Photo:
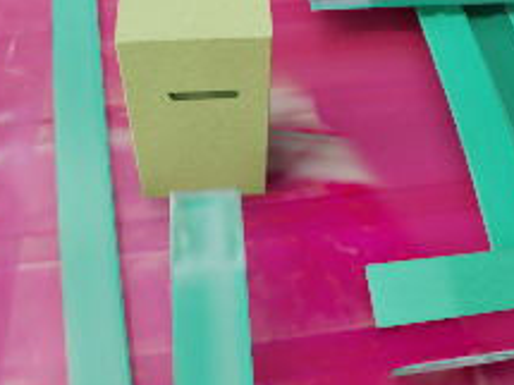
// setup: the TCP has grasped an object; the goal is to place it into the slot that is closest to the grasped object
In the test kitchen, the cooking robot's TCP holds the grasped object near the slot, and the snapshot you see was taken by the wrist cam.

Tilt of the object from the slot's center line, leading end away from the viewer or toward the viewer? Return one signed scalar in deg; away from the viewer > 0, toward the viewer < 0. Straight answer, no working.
-4.0
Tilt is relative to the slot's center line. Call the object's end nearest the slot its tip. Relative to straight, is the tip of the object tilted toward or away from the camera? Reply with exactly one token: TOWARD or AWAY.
TOWARD
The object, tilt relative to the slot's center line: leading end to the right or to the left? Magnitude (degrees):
0.8° left
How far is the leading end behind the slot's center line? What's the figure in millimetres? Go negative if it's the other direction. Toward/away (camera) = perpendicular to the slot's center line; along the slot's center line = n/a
6
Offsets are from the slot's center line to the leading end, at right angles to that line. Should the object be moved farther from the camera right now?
No
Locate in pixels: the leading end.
(204, 188)
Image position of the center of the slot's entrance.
(205, 95)
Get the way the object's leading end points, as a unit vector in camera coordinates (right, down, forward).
[-0.05, -0.86, 0.51]
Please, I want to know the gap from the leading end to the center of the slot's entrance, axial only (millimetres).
21
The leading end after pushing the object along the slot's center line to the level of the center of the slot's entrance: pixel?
(203, 113)
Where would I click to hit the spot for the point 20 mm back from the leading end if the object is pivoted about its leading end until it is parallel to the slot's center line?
(206, 268)
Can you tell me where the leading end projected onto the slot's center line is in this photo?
(206, 171)
